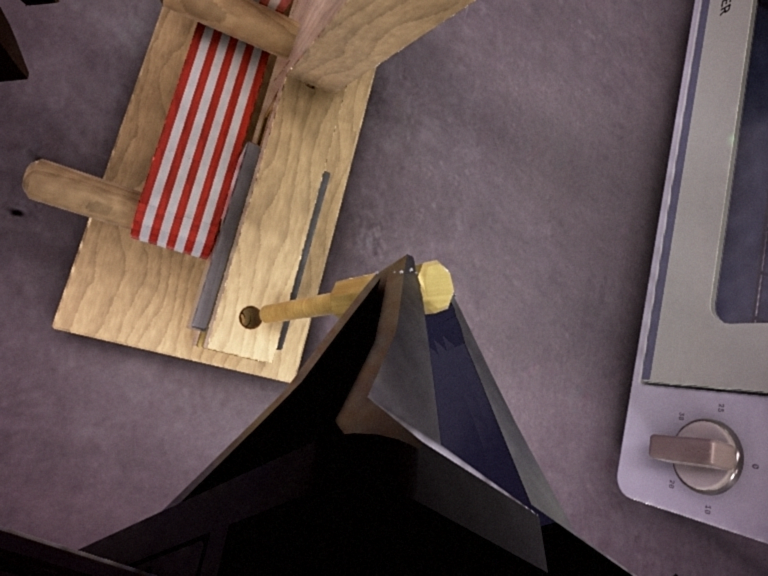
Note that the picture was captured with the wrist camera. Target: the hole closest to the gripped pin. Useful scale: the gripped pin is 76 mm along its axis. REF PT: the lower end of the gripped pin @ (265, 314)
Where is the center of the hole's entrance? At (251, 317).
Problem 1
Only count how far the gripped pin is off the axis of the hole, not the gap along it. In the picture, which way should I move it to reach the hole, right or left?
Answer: left

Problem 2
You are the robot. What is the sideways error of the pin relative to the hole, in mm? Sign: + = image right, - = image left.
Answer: +3.9 mm

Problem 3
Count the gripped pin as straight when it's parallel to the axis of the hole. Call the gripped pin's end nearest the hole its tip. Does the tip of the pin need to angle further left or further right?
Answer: Further right

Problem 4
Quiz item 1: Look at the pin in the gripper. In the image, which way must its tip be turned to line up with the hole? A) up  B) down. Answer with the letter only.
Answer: A

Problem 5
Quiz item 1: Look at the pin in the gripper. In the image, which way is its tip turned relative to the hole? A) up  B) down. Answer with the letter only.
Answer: B

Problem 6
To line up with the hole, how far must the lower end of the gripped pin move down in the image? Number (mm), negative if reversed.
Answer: 0.9

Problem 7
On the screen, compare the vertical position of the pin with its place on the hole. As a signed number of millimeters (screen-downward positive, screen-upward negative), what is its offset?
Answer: -0.9 mm

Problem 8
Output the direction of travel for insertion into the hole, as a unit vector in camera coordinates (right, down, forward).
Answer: [-0.39, 0.08, 0.92]

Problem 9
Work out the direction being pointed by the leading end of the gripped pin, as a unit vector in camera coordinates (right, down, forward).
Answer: [-0.67, 0.12, 0.73]

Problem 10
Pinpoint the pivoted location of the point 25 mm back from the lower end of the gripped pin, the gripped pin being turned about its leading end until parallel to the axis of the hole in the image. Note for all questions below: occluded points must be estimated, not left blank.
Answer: (282, 311)

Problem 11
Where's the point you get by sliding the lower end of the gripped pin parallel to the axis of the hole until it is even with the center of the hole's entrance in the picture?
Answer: (262, 315)

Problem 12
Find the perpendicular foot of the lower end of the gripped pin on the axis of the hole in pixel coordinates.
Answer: (253, 317)
